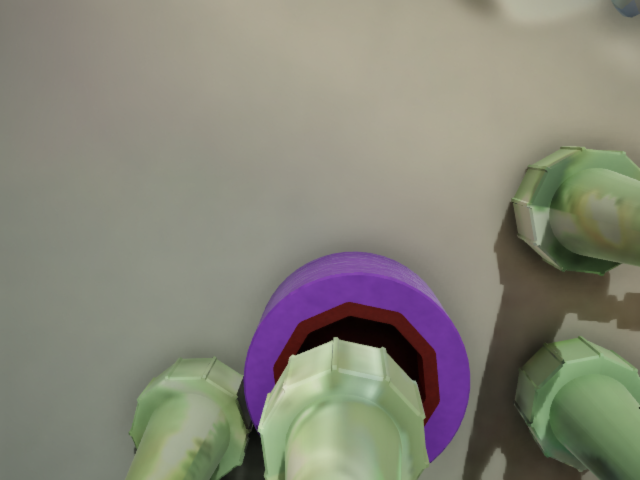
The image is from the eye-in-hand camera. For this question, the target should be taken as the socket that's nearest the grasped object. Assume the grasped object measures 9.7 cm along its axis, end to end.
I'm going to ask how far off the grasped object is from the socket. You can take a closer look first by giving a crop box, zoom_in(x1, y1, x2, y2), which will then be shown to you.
zoom_in(190, 220, 450, 480)
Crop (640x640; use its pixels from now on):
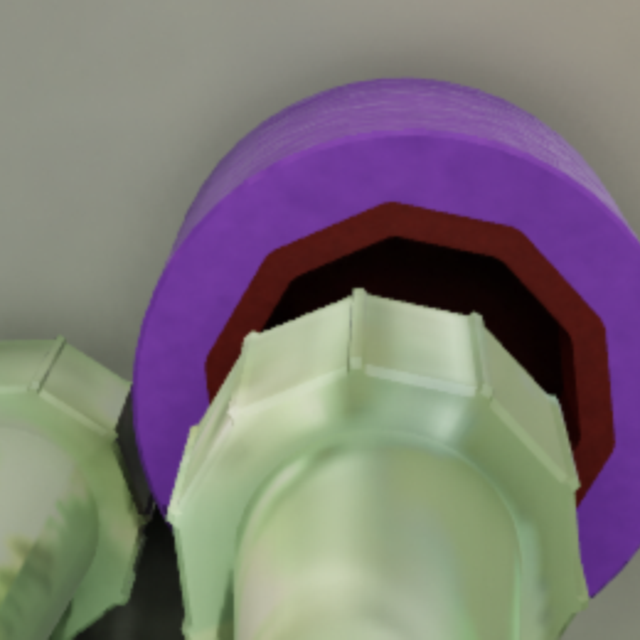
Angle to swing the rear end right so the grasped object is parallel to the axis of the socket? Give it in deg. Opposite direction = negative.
+1
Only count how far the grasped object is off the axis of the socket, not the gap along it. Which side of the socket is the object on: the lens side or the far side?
the lens side
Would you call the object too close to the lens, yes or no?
Yes
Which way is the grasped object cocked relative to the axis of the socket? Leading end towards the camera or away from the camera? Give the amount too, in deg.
3° towards
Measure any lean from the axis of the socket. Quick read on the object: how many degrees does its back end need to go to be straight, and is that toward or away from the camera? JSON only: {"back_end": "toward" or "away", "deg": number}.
{"back_end": "toward", "deg": 3}
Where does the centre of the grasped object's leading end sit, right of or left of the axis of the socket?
left
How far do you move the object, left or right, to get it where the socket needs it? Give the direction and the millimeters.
3.1 mm right
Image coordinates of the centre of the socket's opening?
(410, 404)
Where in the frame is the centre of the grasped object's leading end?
(378, 468)
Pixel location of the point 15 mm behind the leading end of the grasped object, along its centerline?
(378, 559)
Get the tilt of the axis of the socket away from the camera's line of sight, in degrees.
21
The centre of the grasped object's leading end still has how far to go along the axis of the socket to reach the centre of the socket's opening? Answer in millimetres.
18.6 mm
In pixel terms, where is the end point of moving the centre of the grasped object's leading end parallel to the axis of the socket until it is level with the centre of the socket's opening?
(376, 388)
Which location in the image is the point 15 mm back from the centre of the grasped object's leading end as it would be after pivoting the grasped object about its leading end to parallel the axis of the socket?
(381, 550)
